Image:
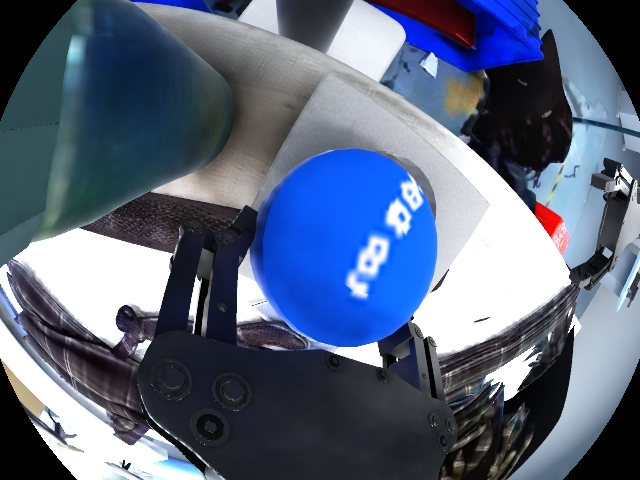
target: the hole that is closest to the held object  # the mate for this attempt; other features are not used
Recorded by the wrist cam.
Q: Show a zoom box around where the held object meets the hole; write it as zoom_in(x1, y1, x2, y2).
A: zoom_in(100, 90, 490, 480)
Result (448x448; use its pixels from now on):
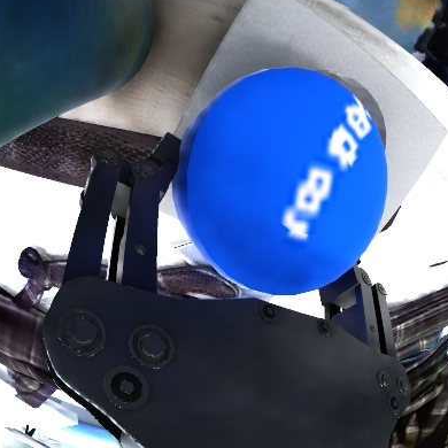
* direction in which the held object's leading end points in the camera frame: [-0.35, -0.01, 0.94]

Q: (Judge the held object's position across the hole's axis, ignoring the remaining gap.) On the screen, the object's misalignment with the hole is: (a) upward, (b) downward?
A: (b) downward

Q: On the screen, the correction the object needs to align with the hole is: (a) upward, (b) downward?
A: (a) upward
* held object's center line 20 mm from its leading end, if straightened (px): (279, 209)
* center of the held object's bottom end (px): (268, 182)
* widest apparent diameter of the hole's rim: 161 px
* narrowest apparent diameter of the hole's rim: 143 px
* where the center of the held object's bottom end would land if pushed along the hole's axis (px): (260, 161)
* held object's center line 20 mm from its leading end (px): (294, 184)
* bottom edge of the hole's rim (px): (309, 222)

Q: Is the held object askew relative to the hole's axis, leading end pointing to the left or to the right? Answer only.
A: left
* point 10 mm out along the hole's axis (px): (324, 160)

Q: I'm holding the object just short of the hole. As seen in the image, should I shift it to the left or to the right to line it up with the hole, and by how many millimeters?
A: To the right, 27.0 mm

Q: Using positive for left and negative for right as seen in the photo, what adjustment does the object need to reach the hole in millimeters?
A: -27.0 mm
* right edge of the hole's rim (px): (385, 151)

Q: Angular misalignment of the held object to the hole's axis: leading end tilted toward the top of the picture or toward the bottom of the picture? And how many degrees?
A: down, 22 degrees

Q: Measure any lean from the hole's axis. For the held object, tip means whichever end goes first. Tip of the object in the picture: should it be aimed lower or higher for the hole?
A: higher
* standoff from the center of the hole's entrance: 20.9 mm
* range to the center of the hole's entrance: 12.9 cm
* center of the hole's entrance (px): (316, 153)
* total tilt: 27 degrees
